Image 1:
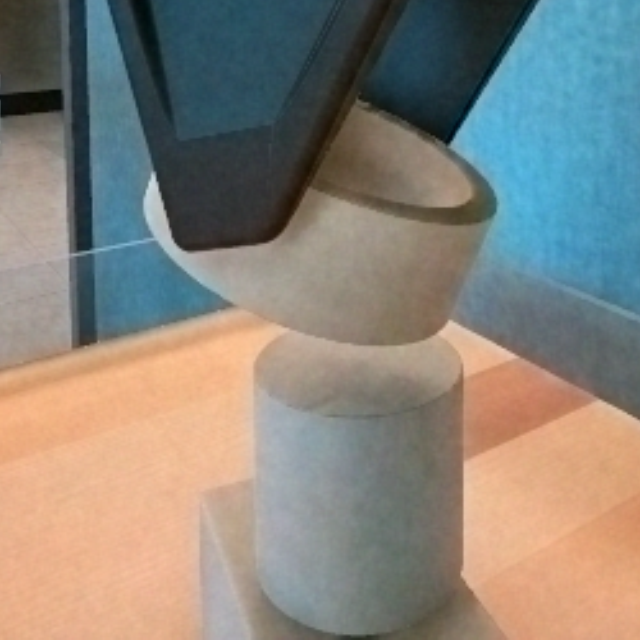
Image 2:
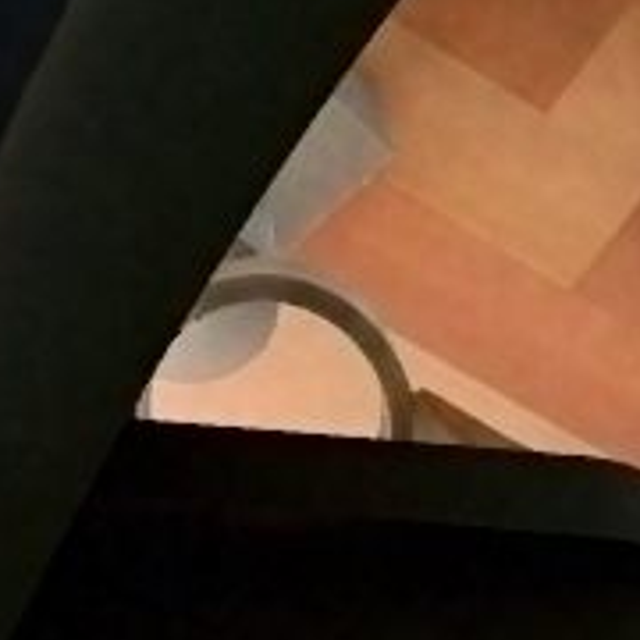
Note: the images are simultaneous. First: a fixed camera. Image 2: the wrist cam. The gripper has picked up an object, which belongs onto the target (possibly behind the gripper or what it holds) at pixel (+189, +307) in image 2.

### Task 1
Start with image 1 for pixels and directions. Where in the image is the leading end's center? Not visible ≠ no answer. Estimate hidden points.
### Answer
(301, 245)
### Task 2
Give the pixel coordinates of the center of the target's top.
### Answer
(358, 359)
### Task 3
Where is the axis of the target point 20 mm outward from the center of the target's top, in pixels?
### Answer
(357, 217)
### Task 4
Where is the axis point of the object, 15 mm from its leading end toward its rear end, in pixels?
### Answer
(344, 137)
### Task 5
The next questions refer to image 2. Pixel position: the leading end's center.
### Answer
(265, 401)
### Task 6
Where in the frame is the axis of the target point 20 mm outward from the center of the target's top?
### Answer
(185, 388)
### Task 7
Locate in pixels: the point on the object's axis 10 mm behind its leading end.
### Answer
(264, 422)
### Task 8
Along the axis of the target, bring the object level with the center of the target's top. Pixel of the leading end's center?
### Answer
(260, 321)
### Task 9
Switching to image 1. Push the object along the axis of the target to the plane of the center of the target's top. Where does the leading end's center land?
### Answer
(303, 395)
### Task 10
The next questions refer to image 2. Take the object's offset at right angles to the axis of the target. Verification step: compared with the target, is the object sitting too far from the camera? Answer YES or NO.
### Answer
YES
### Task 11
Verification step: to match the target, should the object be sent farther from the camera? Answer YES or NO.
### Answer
NO
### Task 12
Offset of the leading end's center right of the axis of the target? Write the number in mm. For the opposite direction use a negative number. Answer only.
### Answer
11.3
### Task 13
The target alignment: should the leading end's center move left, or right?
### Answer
Left
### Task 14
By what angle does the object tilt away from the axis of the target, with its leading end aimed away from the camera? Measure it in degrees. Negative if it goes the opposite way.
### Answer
22
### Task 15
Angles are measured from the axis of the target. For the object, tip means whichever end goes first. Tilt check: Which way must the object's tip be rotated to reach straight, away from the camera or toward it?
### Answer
The tip must be rotated 22° toward the camera.
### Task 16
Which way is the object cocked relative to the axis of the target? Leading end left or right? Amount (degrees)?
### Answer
Right, 3 degrees
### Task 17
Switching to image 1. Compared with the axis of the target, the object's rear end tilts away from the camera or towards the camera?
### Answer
Towards
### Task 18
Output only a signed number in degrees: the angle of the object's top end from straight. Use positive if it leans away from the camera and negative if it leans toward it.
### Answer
-6
